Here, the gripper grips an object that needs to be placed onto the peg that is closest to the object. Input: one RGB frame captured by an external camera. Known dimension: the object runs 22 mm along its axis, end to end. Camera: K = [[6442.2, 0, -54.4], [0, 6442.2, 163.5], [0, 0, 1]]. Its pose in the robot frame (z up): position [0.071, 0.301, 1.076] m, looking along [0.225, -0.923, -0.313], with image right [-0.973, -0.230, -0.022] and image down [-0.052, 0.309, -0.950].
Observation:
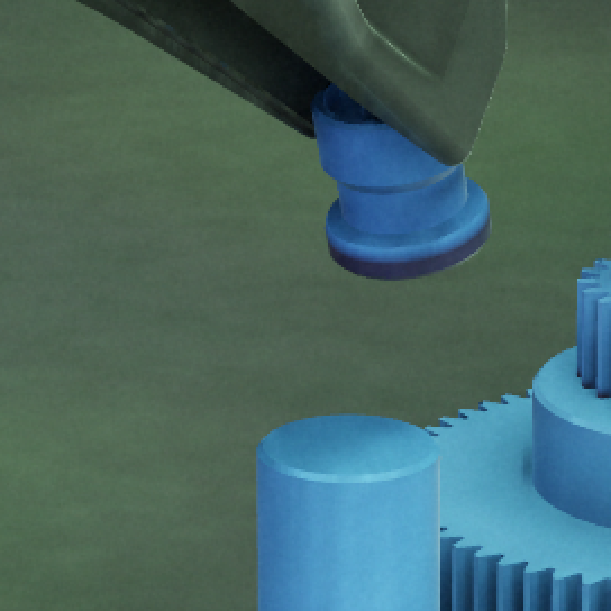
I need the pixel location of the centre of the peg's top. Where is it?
x=348, y=444
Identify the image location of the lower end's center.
x=411, y=241
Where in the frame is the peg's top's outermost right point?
x=441, y=444
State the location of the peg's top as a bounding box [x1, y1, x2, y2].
[256, 412, 440, 477]
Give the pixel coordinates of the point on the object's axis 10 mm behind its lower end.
x=394, y=140
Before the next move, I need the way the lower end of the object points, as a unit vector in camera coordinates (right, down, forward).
[0.18, 0.87, 0.46]
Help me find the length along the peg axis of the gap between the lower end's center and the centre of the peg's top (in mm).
16.4 mm
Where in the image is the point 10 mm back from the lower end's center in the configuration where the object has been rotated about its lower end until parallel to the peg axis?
x=411, y=132
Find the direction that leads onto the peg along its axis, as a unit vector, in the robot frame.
[0.00, 0.00, -1.00]
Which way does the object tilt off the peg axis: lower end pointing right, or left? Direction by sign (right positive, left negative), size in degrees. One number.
8
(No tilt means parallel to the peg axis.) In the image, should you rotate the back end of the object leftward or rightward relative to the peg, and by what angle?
Rightward, 8°
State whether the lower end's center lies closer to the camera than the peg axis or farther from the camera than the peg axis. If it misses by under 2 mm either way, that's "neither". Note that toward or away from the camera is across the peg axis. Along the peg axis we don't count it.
farther
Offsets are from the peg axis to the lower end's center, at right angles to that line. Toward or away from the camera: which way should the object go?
Toward the camera
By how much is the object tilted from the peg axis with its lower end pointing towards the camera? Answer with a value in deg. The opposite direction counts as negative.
-10
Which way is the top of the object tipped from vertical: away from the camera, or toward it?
toward
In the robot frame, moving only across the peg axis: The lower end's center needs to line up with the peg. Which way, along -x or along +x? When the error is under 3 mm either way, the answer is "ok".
+x
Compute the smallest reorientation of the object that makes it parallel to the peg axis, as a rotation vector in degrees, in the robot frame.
[11, -7, 0]
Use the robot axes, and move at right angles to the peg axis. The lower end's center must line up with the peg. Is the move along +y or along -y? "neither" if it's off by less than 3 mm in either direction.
+y
